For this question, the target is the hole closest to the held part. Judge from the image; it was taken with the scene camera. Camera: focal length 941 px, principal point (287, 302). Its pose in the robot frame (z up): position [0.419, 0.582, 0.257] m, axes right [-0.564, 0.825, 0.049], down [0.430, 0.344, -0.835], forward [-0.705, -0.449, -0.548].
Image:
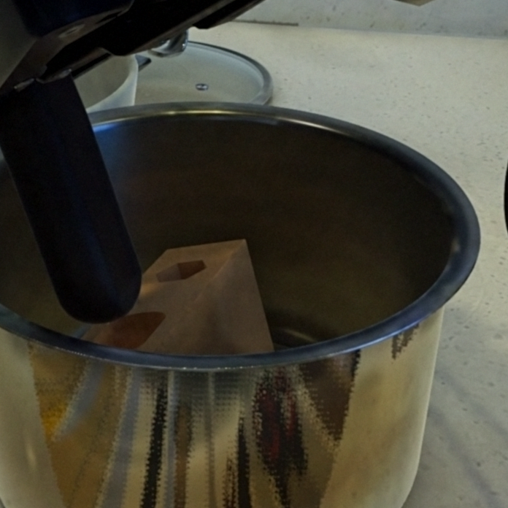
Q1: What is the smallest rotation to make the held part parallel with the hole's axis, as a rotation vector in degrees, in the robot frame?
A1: [-4, -1, 0]
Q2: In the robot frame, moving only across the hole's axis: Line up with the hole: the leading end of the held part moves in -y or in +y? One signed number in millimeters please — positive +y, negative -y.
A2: -3.6
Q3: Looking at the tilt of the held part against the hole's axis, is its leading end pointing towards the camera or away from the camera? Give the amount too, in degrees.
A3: towards, 3 deg
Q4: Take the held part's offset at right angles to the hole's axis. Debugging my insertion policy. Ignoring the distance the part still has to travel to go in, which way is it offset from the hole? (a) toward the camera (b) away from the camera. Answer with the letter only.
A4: a
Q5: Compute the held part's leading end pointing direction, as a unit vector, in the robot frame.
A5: [-0.01, 0.39, -0.92]
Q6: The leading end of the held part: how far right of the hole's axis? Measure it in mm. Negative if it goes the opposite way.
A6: -2.2
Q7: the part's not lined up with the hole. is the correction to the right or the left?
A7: to the right
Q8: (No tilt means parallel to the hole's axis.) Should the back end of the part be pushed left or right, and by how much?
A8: Right, 3°
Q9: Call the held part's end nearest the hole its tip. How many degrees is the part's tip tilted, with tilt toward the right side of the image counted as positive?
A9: 3°
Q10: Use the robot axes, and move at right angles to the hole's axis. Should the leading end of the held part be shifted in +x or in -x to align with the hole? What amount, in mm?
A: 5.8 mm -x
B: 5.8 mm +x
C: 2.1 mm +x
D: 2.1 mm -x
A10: A
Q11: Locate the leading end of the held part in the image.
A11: (114, 319)
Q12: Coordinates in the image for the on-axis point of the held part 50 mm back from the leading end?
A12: (54, 166)
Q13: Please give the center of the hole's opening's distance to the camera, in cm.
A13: 30.6 cm
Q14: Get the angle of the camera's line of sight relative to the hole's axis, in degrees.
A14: 69 deg
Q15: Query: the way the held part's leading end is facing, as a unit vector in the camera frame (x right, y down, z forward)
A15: [0.29, 0.90, 0.34]
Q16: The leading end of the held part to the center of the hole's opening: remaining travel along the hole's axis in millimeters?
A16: 8.1 mm
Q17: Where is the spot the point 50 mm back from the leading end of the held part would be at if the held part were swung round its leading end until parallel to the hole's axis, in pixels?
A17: (63, 165)
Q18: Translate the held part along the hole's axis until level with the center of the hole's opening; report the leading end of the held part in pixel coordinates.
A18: (121, 342)
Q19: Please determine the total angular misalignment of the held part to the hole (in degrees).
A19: 4 deg
